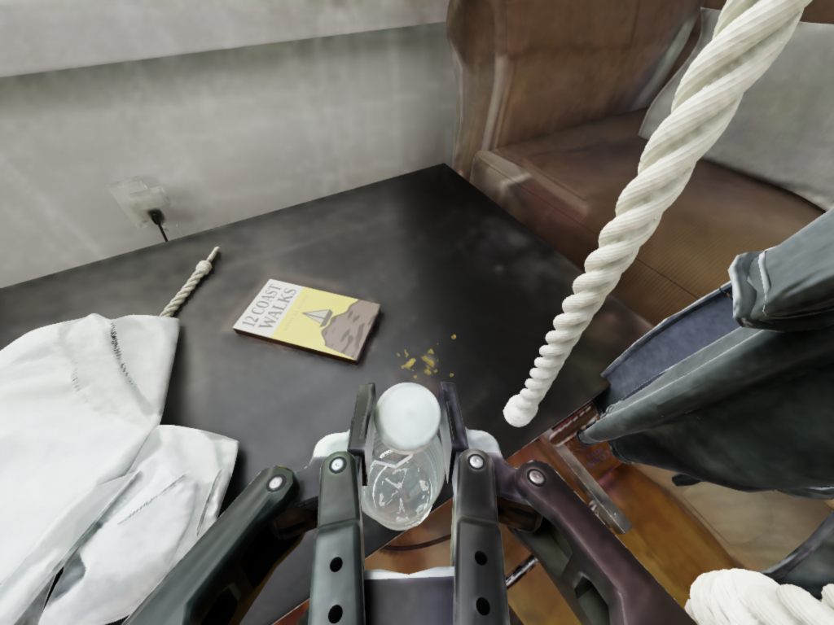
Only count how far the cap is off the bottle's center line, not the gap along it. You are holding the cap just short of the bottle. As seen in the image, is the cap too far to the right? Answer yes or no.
Yes

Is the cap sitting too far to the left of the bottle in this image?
No

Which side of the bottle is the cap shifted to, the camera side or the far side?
The far side, 4.7 mm.

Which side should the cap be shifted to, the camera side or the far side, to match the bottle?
The camera side, 4.7 mm.

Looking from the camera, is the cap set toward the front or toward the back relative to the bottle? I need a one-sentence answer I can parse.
It is set toward the back.

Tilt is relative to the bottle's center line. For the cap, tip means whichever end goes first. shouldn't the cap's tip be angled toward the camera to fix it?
yes

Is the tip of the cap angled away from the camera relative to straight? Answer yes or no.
yes
